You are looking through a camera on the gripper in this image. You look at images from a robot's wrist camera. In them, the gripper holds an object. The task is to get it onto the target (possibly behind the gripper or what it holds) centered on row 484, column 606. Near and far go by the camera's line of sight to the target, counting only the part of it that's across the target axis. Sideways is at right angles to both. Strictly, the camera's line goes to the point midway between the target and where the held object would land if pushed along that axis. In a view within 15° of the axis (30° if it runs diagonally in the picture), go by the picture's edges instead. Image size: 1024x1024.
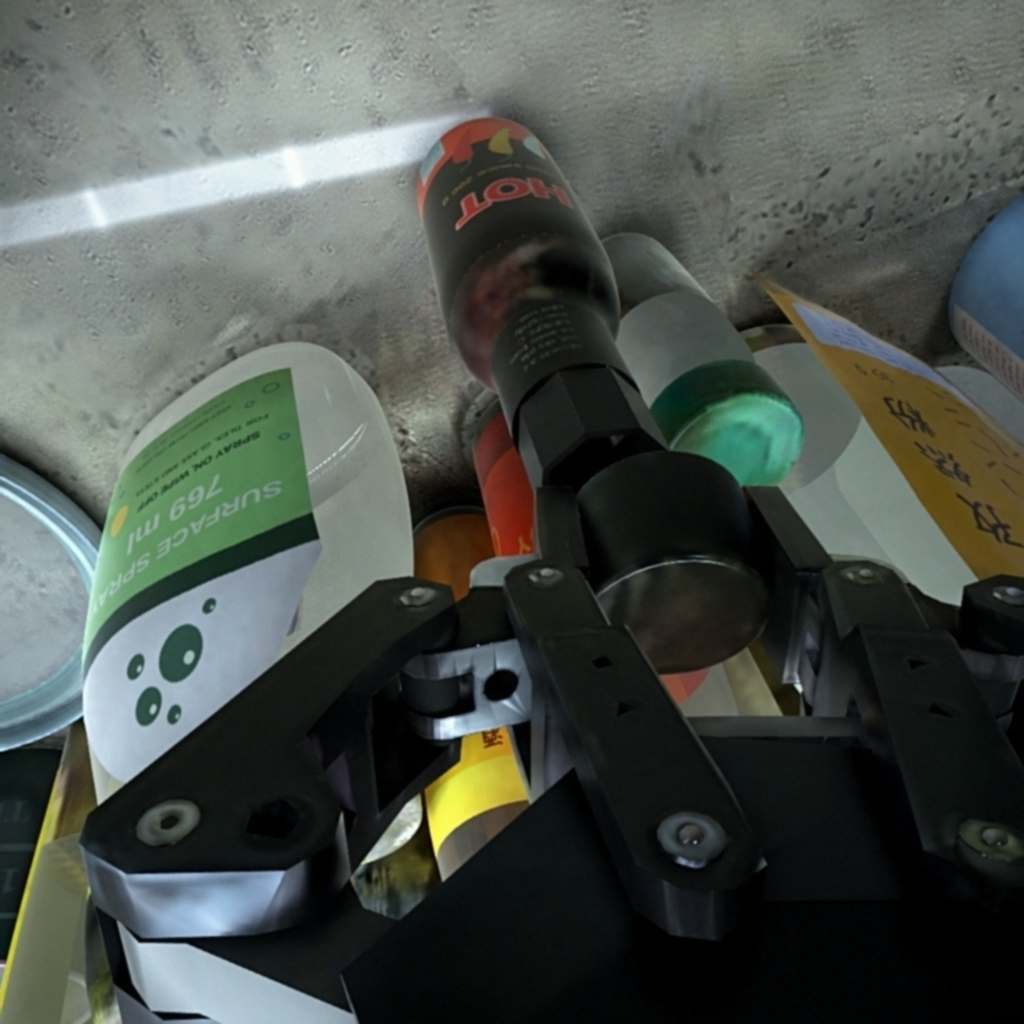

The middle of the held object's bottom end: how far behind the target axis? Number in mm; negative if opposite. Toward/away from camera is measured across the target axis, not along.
+3.0
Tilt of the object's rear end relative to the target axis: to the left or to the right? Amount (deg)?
left, 10°
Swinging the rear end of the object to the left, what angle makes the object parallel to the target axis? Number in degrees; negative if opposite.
-10
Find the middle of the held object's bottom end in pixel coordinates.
[655, 517]
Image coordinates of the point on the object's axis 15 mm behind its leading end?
[667, 575]
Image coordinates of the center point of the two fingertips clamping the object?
[651, 528]
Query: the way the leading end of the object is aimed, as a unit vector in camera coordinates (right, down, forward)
[-0.03, -0.70, 0.72]
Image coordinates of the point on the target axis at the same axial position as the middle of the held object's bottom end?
[622, 520]
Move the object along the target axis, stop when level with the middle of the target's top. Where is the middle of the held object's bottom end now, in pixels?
[638, 481]
